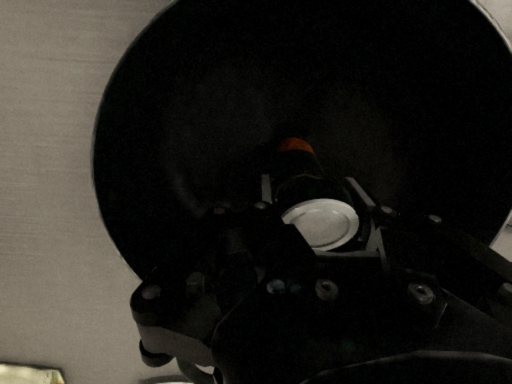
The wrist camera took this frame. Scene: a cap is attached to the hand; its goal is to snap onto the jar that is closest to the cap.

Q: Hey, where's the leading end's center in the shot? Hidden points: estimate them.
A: (312, 207)
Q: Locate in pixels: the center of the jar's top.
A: (302, 200)
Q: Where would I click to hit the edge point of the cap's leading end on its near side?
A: (304, 180)
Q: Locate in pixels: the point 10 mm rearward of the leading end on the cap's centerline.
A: (315, 222)
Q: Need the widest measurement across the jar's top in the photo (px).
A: 57
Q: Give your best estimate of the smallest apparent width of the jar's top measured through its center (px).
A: 49
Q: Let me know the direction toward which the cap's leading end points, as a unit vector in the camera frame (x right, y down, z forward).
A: [-0.01, -0.69, 0.73]
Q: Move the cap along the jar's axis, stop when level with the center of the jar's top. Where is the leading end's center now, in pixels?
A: (305, 185)
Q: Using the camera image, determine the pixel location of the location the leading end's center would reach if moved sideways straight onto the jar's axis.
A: (308, 223)
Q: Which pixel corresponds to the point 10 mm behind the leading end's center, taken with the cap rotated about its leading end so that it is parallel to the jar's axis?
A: (315, 218)
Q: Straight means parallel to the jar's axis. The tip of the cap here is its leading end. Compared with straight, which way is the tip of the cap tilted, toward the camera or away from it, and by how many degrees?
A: Toward the camera, 15.3°
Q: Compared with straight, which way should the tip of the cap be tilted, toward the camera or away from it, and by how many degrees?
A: Away from the camera, 15.3°
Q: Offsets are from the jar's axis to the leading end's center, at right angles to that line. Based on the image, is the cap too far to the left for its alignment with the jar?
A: No
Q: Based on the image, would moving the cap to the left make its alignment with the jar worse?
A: No
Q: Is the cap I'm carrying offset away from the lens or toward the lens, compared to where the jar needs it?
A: It's offset toward the lens.
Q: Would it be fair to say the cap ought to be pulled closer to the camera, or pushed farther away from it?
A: pushed
